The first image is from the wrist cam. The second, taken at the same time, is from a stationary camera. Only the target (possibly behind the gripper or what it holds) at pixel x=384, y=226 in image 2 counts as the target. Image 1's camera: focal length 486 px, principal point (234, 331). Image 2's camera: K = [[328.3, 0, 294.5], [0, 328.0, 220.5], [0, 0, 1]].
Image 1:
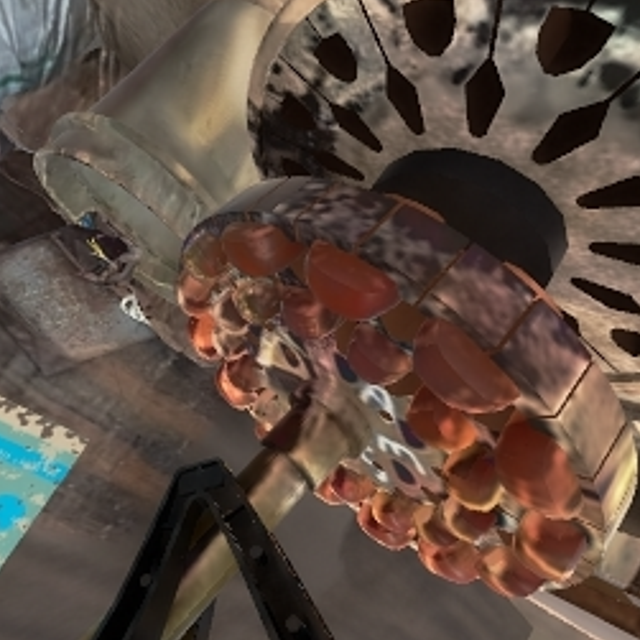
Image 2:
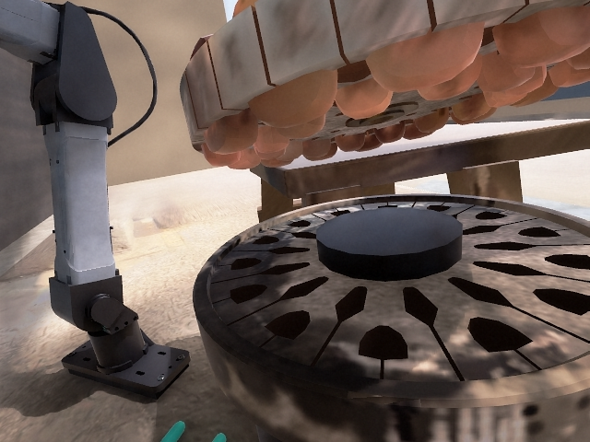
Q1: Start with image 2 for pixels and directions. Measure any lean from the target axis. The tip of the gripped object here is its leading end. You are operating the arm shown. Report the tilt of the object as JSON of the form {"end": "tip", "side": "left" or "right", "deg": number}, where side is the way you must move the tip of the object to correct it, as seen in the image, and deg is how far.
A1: {"end": "tip", "side": "left", "deg": 7}

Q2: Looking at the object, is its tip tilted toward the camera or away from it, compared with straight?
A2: toward

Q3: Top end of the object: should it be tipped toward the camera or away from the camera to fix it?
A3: toward

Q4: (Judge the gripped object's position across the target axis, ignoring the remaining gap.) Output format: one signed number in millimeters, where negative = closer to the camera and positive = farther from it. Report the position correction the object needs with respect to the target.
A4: 10.8

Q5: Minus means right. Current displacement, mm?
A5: -1.8 mm

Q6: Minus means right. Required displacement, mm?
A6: 1.8 mm

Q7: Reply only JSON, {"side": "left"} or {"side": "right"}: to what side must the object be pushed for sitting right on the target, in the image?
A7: {"side": "left"}
